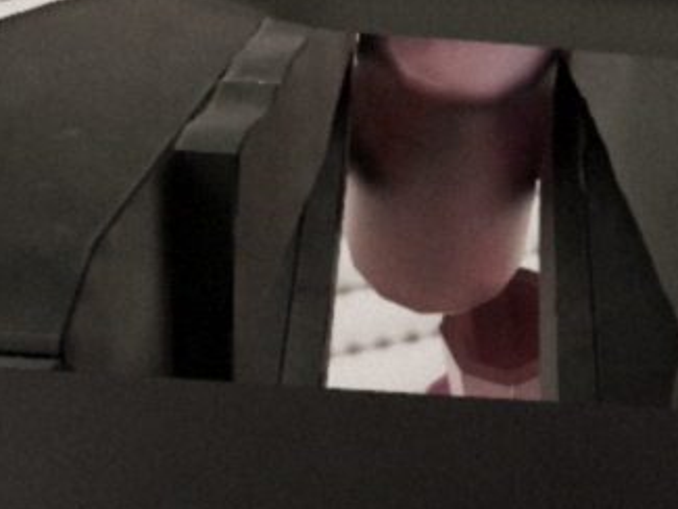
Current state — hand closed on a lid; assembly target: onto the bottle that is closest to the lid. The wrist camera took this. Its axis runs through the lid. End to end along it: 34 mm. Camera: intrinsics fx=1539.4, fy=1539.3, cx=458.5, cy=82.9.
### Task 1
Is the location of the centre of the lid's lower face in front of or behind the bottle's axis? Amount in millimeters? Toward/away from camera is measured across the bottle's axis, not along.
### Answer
4.9 mm behind

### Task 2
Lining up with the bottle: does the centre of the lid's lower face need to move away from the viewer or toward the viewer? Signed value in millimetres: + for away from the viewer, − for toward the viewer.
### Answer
-4.9

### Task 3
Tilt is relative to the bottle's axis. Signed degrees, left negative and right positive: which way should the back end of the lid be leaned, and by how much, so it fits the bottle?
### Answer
-8°

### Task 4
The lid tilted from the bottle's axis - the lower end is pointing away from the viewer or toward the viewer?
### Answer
away

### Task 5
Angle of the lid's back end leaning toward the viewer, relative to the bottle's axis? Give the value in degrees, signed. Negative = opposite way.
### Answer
2
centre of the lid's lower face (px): (435, 232)
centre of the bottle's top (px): (507, 323)
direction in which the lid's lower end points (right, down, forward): [-0.07, 0.54, 0.84]
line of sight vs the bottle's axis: 25 degrees
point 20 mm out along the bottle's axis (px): (494, 215)
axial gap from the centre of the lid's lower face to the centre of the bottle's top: 9.7 mm
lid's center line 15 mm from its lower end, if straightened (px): (418, 141)
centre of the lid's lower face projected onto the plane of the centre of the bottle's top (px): (444, 283)
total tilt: 9 degrees
